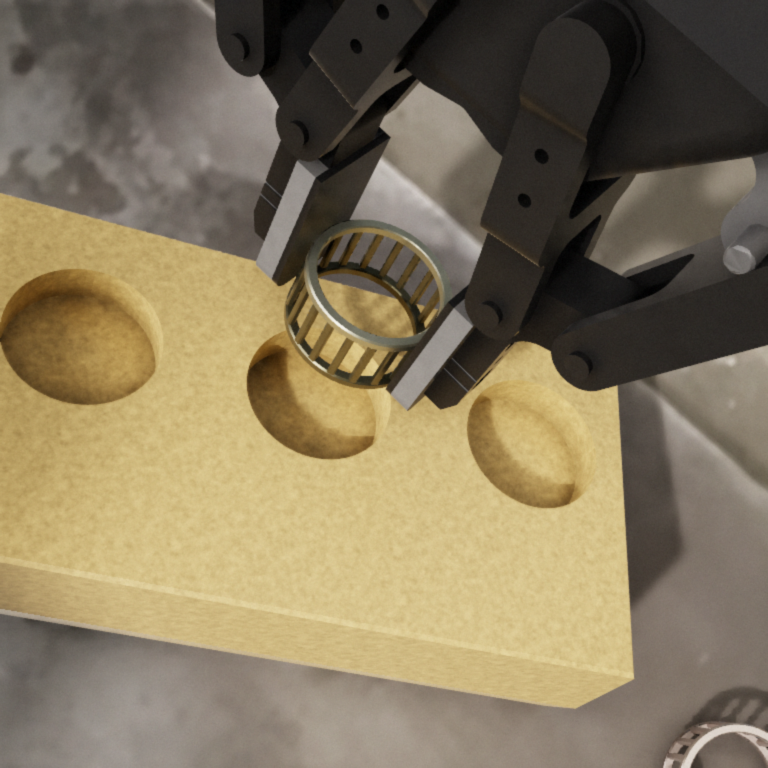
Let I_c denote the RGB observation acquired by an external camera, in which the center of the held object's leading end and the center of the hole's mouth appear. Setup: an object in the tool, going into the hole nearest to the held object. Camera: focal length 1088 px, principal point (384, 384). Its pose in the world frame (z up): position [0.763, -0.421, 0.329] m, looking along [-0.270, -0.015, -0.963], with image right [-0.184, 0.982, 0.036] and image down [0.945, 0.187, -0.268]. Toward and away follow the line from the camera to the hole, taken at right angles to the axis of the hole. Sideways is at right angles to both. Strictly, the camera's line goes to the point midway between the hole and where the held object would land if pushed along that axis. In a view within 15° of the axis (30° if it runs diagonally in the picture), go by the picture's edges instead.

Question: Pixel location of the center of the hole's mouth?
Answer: (320, 391)
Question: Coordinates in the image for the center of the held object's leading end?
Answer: (354, 326)
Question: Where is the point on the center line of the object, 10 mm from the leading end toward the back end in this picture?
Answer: (369, 301)
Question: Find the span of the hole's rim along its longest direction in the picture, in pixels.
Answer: 150
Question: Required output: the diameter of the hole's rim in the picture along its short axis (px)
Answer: 124
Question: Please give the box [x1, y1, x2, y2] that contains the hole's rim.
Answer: [246, 327, 390, 459]
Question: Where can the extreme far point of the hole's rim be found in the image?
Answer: (350, 339)
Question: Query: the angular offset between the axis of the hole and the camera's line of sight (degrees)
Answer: 33.8
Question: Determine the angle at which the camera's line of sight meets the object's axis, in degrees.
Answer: 39.0
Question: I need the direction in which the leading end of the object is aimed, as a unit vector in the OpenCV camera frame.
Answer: [-0.34, 0.50, 0.80]
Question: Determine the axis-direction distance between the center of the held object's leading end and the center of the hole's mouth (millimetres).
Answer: 16.4
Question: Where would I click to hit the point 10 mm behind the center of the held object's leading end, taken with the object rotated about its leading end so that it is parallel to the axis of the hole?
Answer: (368, 302)
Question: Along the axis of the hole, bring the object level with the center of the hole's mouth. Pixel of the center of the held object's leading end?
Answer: (333, 362)
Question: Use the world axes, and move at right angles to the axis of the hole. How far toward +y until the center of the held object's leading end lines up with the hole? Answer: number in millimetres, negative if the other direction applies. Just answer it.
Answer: -1.3
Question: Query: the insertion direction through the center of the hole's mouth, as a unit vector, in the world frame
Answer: [0.30, -0.25, -0.92]
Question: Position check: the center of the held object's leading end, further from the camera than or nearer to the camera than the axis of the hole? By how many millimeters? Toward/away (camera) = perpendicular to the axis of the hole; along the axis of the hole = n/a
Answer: 9.1 mm further
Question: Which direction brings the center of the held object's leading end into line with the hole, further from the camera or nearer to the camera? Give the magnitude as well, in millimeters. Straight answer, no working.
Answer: 9.1 mm nearer
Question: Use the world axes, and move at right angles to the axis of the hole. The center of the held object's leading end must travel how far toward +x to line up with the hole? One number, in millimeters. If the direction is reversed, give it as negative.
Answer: 8.5
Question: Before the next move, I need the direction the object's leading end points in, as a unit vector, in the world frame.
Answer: [0.32, -0.26, -0.91]
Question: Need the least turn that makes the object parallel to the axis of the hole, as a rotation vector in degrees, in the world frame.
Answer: [0, 1, 0]
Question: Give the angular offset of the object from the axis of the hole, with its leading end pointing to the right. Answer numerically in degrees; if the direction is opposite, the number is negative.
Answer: -0.1
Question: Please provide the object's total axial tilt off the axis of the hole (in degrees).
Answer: 1.3
